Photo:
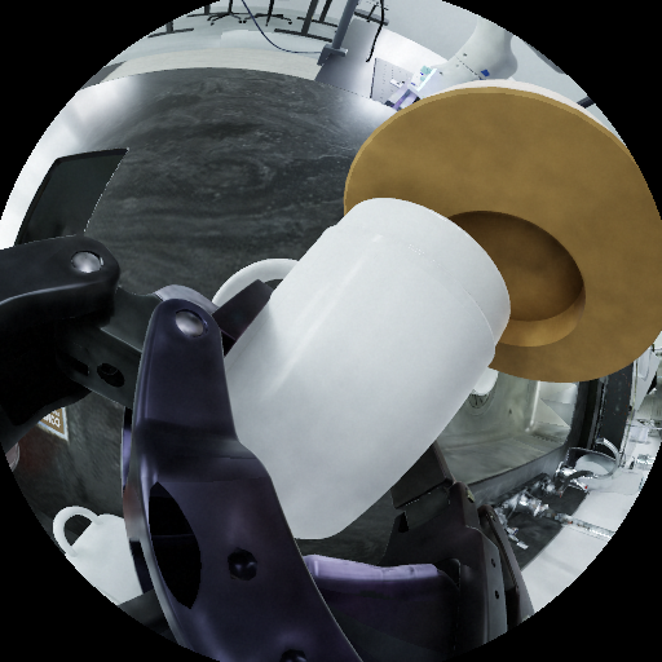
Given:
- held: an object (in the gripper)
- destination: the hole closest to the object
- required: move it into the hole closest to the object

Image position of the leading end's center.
(426, 271)
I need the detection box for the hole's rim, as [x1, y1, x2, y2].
[416, 211, 585, 346]
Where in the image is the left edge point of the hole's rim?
(417, 254)
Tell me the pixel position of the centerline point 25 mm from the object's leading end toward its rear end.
(385, 325)
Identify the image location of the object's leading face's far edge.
(422, 306)
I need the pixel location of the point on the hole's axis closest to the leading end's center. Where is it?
(490, 311)
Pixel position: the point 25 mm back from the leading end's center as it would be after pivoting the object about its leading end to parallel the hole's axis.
(394, 326)
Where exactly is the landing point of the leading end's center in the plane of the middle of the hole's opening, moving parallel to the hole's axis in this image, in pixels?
(435, 254)
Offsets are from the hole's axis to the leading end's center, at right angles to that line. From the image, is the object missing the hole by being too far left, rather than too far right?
Yes
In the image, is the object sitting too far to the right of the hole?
No
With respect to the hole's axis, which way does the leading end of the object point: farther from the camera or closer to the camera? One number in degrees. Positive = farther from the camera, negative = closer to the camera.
-9
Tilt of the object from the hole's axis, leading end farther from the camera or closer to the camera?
closer
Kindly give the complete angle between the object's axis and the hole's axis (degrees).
12
